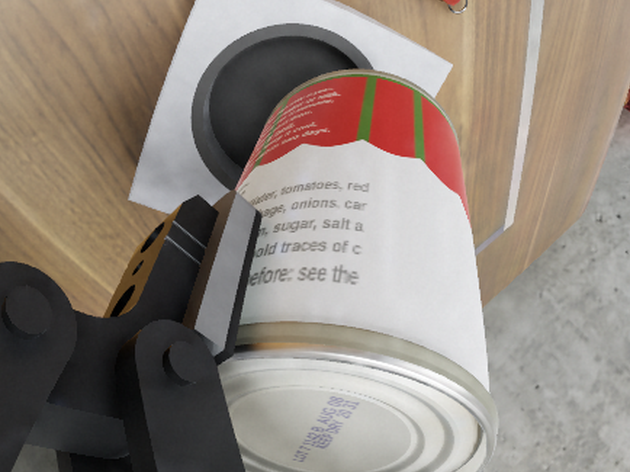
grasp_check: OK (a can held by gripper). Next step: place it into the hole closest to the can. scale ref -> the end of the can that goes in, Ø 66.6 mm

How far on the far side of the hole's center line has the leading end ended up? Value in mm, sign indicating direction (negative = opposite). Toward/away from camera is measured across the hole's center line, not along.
7
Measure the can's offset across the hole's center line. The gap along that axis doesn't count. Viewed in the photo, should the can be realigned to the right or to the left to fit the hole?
Left
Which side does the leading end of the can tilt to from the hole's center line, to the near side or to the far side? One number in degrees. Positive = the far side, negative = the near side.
-8
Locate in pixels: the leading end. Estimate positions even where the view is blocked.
(359, 161)
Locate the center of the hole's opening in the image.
(288, 120)
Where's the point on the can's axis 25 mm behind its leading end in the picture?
(353, 206)
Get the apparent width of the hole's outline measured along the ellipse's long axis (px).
171
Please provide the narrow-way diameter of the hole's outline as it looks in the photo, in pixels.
161
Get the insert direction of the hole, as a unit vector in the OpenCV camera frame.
[-0.14, -0.56, 0.82]
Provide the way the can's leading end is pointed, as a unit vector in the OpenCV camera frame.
[0.07, -0.70, 0.71]
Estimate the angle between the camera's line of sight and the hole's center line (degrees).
17
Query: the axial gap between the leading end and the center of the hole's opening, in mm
41
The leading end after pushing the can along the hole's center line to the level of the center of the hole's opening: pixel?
(346, 125)
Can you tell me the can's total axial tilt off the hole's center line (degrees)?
16
